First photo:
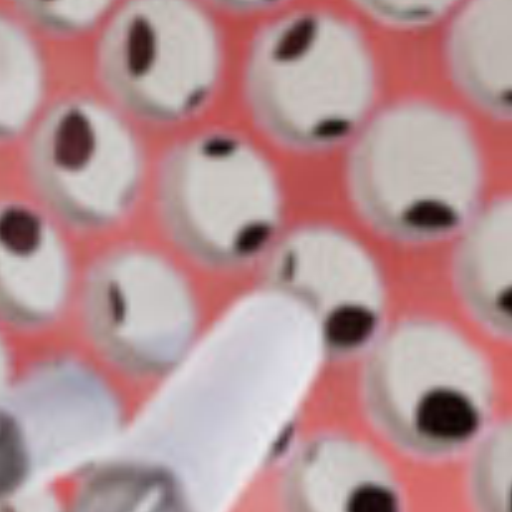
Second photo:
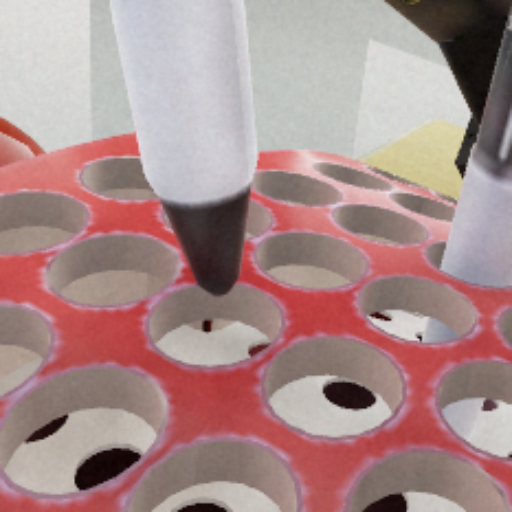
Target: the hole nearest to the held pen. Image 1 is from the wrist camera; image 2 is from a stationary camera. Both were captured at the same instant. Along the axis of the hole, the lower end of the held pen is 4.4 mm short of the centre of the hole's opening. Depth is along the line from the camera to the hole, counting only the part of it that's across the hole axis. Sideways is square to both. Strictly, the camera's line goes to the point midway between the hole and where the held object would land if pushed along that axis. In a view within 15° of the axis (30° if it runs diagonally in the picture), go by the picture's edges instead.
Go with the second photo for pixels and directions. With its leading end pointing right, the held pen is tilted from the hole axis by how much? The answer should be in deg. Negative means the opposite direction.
10
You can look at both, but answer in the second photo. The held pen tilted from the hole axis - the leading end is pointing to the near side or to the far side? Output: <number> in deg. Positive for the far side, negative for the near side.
-4
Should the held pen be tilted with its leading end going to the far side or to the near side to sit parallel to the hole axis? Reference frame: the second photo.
far side
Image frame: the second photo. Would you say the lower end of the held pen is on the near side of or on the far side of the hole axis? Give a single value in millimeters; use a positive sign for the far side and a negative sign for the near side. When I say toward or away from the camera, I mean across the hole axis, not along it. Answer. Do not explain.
-0.2
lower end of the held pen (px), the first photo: (304, 300)
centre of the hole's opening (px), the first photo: (321, 292)
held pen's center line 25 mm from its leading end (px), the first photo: (241, 382)
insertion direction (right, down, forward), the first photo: [0.39, -0.04, 0.92]
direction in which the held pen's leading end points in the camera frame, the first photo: [0.22, -0.10, 0.97]
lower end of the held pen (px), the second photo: (220, 289)
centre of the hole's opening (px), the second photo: (217, 323)
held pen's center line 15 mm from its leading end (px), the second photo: (199, 150)
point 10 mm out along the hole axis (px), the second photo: (223, 240)
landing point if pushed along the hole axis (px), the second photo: (217, 324)
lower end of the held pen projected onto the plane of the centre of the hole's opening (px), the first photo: (321, 290)
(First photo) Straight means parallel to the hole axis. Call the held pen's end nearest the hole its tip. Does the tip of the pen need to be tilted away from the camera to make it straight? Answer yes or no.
no
